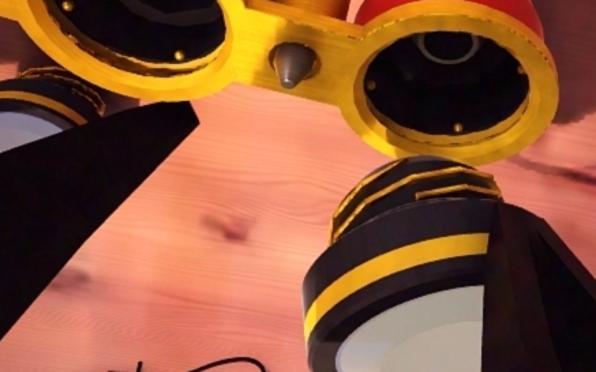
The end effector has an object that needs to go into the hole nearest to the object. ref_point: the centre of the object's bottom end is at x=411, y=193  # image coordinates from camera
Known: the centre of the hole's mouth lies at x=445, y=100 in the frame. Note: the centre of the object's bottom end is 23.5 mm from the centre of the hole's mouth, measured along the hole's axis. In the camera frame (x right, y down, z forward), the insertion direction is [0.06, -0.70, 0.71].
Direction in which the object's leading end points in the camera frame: [-0.21, -0.69, 0.69]
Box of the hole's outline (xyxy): [355, 32, 537, 157]
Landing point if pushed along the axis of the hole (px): x=417, y=115
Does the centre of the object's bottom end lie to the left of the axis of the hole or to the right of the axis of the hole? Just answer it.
Left
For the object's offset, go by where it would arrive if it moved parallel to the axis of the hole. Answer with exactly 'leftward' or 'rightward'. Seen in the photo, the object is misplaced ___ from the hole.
leftward
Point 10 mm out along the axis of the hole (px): x=444, y=131
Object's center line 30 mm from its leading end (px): x=440, y=318
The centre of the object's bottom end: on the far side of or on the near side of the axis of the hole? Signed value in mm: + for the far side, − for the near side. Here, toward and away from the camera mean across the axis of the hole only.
6.4
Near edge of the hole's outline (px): x=451, y=31
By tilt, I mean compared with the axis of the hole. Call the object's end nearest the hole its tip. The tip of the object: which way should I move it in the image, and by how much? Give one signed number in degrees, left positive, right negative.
-15°
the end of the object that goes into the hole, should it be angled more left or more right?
right
